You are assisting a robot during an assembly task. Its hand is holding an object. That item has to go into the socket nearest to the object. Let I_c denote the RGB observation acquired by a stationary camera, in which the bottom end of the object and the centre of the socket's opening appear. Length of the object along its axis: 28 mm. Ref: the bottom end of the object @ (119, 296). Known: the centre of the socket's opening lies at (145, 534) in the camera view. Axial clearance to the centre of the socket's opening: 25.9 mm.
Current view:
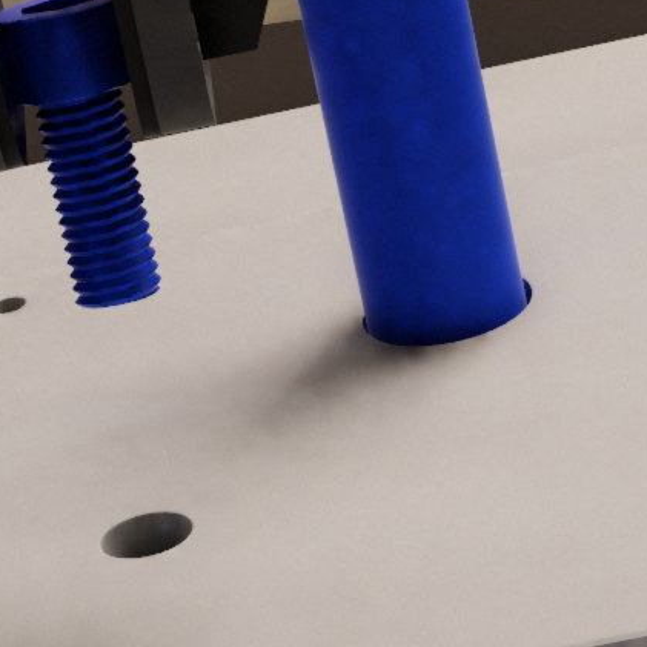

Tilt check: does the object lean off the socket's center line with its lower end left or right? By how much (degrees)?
1° left
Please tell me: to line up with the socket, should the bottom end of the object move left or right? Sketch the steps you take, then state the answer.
Lower end at (119, 296), socket at (145, 534)
Gap along the axis ≈ 25.9 mm
Pushed straight in, it lands at (176, 539)
Its miss has a component of 28.8 px right
Scale that way ≈ 10.49 px/mm
Offset = 28.8 / 10.49 = 2.7 mm
So: Left
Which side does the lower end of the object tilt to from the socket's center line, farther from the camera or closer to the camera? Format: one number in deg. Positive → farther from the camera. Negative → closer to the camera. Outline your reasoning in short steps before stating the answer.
Lower end at (119, 296)
20 mm back along its center line: (75, 88)
If it were straight, that would be at (73, 100)
The difference has a component of 14.8 px farther from the camera
At about 3.95 px/mm, that's 14.8 / 3.95 = 3.7 mm
Its top leans asin(3.7 / 20) = 11° that way, so its lower end points closer to the camera
So: -11
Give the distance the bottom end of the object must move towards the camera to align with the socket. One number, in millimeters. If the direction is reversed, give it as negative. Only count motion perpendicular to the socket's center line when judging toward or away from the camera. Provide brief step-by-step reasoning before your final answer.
Lower end at (119, 296), socket at (145, 534)
Gap along the axis ≈ 25.9 mm
Pushed straight in, it lands at (176, 539)
Its miss has a component of 12.4 px closer to the camera
Scale that way ≈ 4.61 px/mm
Offset = 12.4 / 4.61 = 2.7 mm
So: -2.7
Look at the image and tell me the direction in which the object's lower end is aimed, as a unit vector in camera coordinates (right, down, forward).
[0.21, 0.94, 0.27]
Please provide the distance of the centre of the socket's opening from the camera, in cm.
50.0 cm
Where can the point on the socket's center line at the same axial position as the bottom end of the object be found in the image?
(88, 292)
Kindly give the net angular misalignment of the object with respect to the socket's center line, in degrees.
11
